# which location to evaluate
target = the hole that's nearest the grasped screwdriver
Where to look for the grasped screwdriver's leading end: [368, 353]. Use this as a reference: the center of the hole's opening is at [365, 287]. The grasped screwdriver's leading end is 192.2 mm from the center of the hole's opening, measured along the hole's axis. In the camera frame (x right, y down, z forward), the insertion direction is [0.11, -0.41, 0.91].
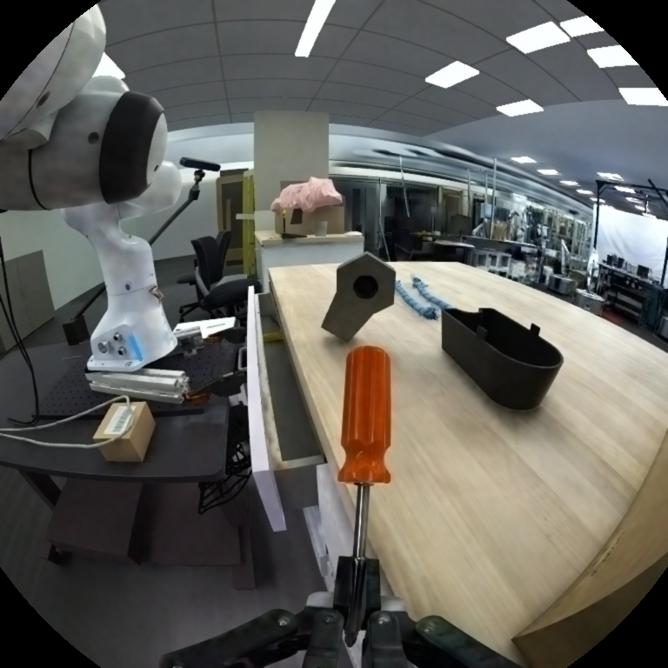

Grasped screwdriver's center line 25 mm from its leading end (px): [367, 387]
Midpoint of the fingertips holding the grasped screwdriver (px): [358, 569]
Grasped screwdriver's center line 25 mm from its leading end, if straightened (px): [368, 373]
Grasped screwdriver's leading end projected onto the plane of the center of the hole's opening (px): [367, 284]
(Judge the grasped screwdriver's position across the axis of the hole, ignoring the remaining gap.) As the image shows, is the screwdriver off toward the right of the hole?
Yes
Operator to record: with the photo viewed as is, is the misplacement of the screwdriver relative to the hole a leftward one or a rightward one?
Rightward
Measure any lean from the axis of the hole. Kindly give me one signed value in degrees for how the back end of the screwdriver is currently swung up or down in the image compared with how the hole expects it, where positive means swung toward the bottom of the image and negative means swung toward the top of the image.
+32°
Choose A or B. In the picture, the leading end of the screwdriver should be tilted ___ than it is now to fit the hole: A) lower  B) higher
A
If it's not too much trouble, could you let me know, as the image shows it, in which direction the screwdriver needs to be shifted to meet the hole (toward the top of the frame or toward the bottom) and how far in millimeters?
Toward the bottom of the frame, 3.7 mm
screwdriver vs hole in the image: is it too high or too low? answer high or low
high
